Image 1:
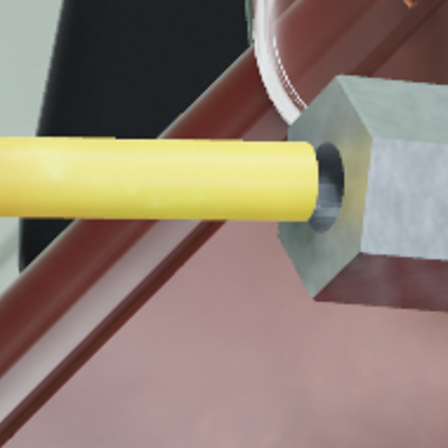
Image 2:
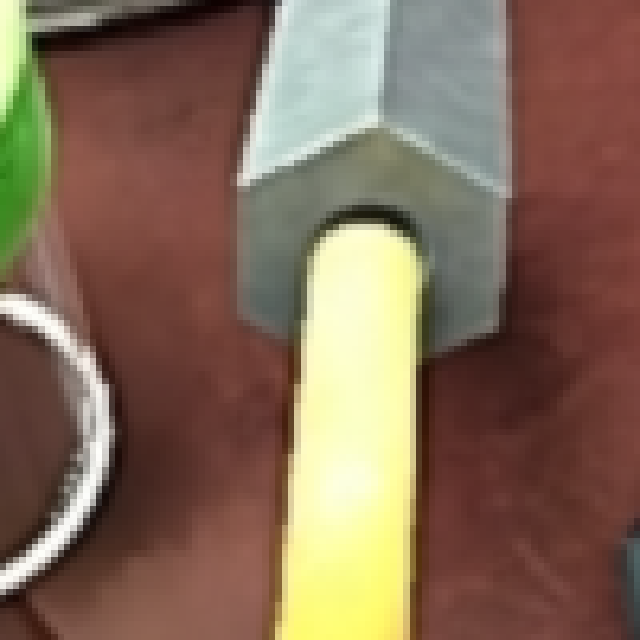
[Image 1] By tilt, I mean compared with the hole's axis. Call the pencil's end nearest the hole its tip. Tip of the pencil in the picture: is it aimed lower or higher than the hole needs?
higher
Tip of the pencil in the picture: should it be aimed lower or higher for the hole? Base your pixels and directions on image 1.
lower
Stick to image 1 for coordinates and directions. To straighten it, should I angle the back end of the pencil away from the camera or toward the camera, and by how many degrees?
Toward the camera, 6.4 degrees
